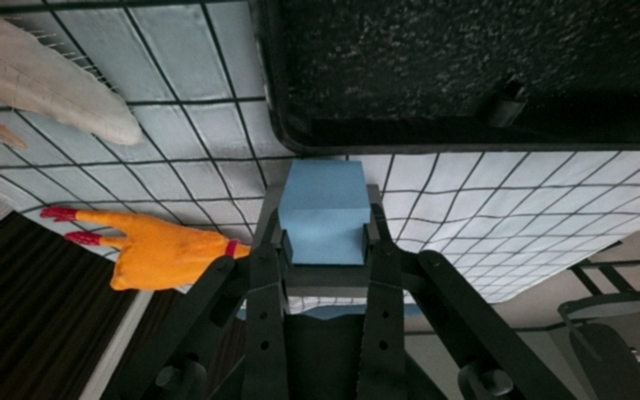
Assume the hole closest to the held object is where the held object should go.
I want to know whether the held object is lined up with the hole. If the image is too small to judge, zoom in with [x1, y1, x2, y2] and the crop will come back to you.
[250, 150, 420, 320]
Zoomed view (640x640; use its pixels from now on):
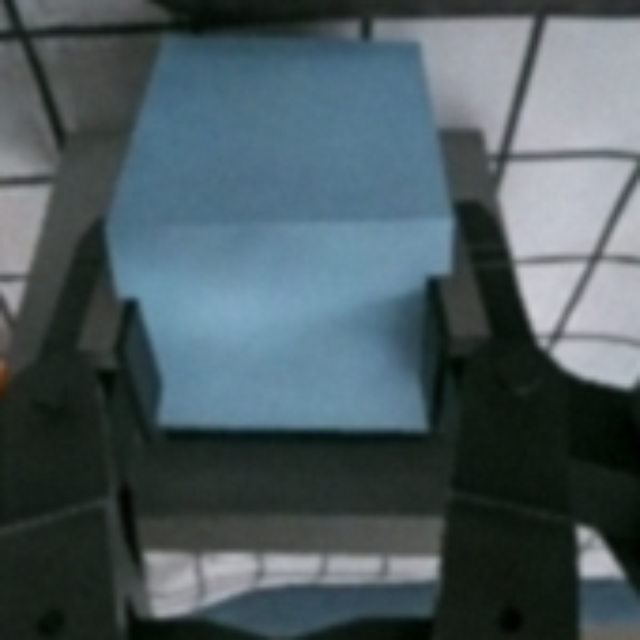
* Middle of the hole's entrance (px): [293, 318]
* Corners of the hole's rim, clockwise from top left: [179, 217], [408, 219], [437, 444], [151, 440]
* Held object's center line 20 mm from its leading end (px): [289, 240]
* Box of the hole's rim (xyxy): [151, 217, 437, 444]
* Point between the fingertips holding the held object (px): [286, 237]
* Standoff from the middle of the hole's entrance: 6 mm
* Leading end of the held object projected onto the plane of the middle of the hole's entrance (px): [292, 329]

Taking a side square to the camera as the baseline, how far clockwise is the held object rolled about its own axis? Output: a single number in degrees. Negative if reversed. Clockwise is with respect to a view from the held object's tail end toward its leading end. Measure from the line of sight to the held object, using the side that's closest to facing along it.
4

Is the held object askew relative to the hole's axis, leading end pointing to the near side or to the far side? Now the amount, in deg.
8° to the near side

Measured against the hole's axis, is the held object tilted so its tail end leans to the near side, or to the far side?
Far side

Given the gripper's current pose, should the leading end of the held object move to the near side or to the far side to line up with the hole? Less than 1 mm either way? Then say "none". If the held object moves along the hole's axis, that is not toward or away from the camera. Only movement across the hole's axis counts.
Far side

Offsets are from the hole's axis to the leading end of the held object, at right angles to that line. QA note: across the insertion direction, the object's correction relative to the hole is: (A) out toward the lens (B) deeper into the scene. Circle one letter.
B
